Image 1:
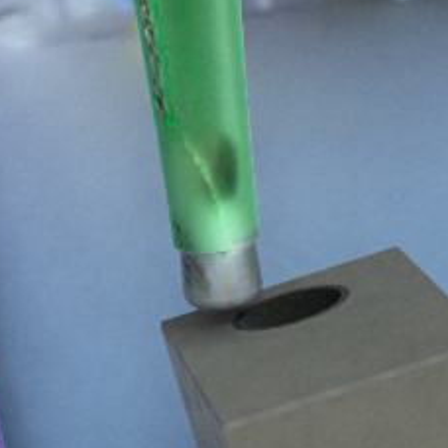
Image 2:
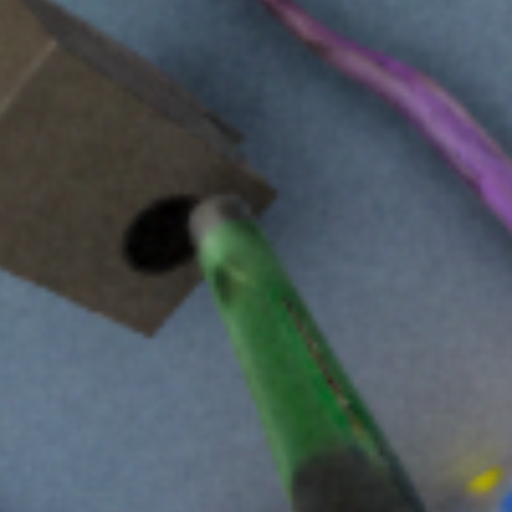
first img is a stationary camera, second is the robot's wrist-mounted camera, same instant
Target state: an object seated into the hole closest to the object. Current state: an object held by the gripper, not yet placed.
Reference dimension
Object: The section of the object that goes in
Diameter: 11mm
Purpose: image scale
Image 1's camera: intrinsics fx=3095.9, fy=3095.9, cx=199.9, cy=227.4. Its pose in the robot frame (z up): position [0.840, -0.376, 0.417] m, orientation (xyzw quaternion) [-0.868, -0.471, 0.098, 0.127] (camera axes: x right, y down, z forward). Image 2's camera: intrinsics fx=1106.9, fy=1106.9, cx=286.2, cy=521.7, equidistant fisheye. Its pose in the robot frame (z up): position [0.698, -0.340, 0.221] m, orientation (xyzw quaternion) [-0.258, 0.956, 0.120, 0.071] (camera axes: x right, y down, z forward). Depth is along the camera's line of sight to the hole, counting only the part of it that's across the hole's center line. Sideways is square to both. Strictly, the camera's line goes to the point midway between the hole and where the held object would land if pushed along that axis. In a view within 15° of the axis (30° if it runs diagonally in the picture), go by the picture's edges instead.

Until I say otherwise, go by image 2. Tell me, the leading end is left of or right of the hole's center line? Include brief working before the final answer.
Leading end at (215, 214), hole at (166, 235)
Gap along the axis ≈ 2.5 mm
Pushed straight in, it lands at (208, 205)
Its miss has a component of 51.2 px right
Scale that way ≈ 6.69 px/mm
Offset = 51.2 / 6.69 = 7.7 mm
Final answer: right
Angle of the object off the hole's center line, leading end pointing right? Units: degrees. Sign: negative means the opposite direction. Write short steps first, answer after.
Leading end at (215, 214)
50 mm back along its center line: (340, 470)
If it were straight, that would be at (401, 440)
The difference has a component of 66.8 px left
At about 8.26 px/mm, that's 66.8 / 8.26 = 8.1 mm
Its tail end leans asin(8.1 / 50) = 9° that way, so its leading end points right
Final answer: 9
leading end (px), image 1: (224, 302)
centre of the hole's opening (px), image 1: (291, 307)
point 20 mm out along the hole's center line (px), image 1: (245, 150)
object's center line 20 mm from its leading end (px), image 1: (204, 143)
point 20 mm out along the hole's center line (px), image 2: (227, 315)
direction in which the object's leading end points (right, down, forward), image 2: [-0.34, -0.78, 0.52]
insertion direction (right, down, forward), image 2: [-0.49, -0.71, 0.51]
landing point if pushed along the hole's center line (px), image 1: (230, 321)
